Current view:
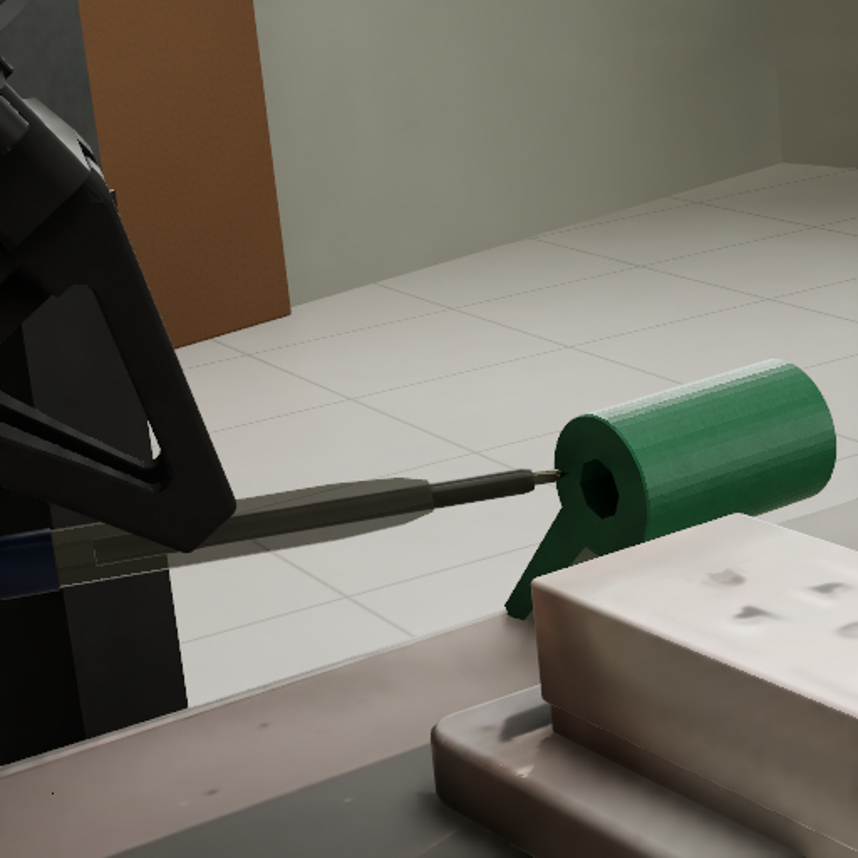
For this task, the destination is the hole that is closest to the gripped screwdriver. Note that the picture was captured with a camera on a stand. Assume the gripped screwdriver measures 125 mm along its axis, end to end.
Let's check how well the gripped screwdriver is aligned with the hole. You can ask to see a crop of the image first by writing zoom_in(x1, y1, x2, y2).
zoom_in(390, 370, 610, 590)
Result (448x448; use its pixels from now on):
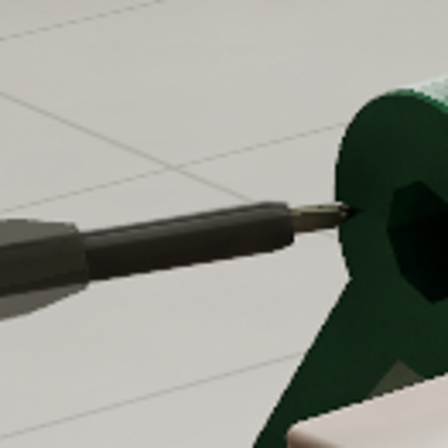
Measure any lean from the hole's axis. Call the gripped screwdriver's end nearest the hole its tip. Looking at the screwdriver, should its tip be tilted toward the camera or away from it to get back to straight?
away
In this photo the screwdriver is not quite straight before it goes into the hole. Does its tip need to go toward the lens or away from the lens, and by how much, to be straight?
Away from the lens, 21°
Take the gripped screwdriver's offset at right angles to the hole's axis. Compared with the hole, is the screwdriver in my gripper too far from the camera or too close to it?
It's too far from the camera.
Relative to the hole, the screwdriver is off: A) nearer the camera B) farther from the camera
B
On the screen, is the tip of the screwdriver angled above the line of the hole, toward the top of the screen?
No
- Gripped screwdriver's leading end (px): (363, 209)
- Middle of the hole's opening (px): (426, 242)
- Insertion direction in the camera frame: [0.82, -0.24, 0.51]
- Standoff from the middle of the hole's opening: 0.4 mm
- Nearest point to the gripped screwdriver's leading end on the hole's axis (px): (423, 243)
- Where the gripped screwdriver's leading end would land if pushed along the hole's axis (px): (366, 209)
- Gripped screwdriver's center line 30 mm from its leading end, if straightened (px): (125, 284)
